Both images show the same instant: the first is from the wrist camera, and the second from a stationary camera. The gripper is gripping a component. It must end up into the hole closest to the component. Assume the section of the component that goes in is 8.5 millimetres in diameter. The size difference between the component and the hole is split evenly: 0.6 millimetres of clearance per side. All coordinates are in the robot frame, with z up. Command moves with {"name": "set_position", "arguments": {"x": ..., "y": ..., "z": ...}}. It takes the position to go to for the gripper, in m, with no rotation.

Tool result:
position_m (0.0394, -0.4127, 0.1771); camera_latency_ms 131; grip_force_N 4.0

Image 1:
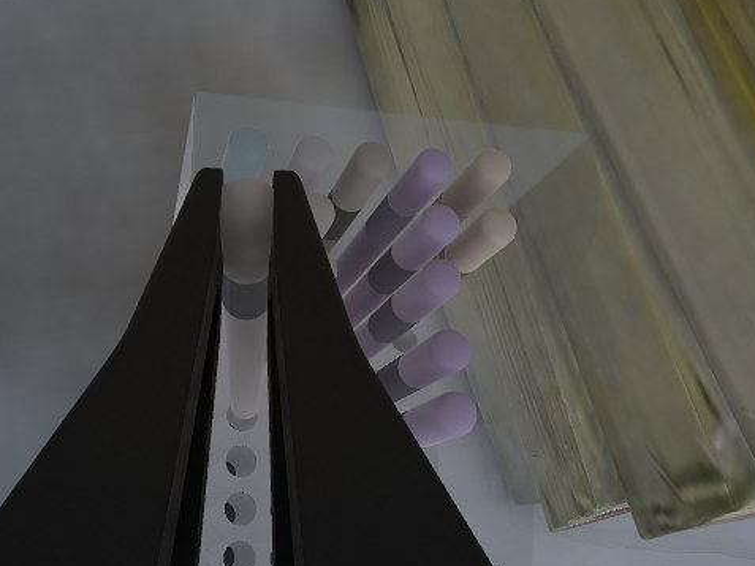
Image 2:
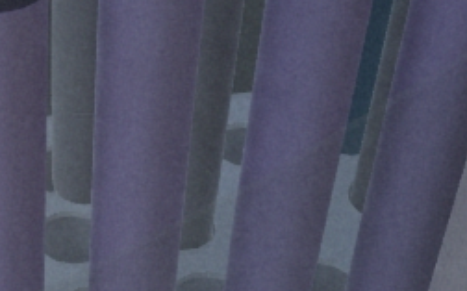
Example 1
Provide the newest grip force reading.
4.0 N

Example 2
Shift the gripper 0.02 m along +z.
{"name": "set_position", "arguments": {"x": 0.0394, "y": -0.4127, "z": 0.1971}}
